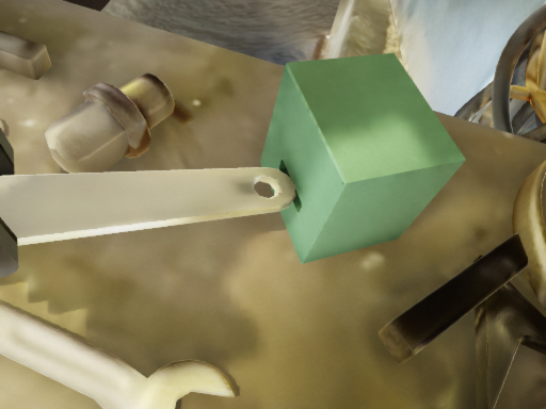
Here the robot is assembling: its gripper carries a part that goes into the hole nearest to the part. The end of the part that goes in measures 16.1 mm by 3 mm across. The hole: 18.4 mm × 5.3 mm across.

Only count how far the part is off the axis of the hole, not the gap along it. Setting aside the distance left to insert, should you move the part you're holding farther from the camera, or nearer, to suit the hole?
Farther
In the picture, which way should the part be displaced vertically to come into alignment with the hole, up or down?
Up
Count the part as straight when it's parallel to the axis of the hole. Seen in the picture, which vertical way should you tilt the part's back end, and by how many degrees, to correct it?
Down, 5°
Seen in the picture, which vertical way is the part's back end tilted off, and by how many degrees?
Up, 5°
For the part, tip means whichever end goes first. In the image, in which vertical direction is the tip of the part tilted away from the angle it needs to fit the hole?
Down
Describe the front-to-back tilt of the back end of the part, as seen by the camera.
Leaning toward the camera
